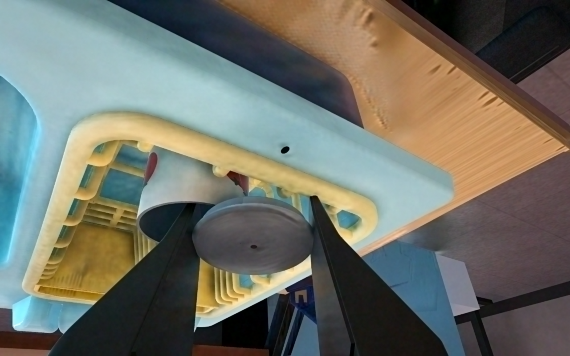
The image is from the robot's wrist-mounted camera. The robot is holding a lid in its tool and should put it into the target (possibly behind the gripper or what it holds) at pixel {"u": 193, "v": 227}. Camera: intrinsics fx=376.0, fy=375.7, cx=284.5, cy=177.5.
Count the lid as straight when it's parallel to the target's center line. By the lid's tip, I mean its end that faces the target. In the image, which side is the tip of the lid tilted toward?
Right
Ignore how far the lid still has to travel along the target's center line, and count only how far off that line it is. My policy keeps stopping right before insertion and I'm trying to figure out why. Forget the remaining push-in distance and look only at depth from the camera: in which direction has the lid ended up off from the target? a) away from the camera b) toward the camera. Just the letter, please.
b
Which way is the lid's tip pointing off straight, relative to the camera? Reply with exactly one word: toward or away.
away
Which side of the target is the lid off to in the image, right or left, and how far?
Right, 24.1 mm
